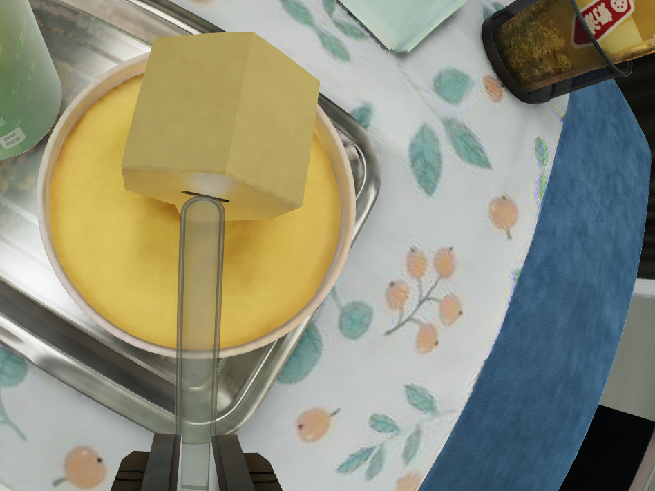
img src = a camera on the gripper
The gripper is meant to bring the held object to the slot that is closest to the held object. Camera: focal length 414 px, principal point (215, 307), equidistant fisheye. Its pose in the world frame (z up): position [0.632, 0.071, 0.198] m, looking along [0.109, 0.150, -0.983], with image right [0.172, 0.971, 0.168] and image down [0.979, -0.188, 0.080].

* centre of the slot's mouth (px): (205, 196)
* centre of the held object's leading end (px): (203, 195)
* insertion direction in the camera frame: [0.18, -0.98, -0.05]
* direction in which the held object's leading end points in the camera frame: [0.03, -1.00, -0.03]
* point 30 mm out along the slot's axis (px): (183, 316)
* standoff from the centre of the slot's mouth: 0.3 mm
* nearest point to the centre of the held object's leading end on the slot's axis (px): (205, 197)
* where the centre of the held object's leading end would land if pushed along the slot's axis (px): (203, 194)

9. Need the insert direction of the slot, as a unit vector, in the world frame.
[-0.94, 0.35, 0.00]

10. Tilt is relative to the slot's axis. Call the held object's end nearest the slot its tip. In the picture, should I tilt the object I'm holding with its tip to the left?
No

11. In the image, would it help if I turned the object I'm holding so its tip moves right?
Yes

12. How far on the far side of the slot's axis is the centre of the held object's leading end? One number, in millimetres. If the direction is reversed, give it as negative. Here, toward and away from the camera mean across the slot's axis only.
-2.5

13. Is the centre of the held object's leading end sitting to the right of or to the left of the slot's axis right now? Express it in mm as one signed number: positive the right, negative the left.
-0.6

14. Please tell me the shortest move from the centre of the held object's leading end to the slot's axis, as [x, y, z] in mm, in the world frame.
[0.3, 0.8, -2.4]

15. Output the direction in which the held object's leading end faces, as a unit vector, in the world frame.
[-0.98, 0.21, -0.04]

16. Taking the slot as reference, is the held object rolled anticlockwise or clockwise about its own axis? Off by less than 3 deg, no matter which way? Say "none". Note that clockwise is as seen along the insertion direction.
anticlockwise

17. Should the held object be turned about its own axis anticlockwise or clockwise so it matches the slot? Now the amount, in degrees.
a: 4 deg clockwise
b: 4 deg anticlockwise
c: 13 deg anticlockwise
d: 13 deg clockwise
d

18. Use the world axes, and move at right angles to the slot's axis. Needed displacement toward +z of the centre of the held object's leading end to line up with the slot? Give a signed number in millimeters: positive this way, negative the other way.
-2.4
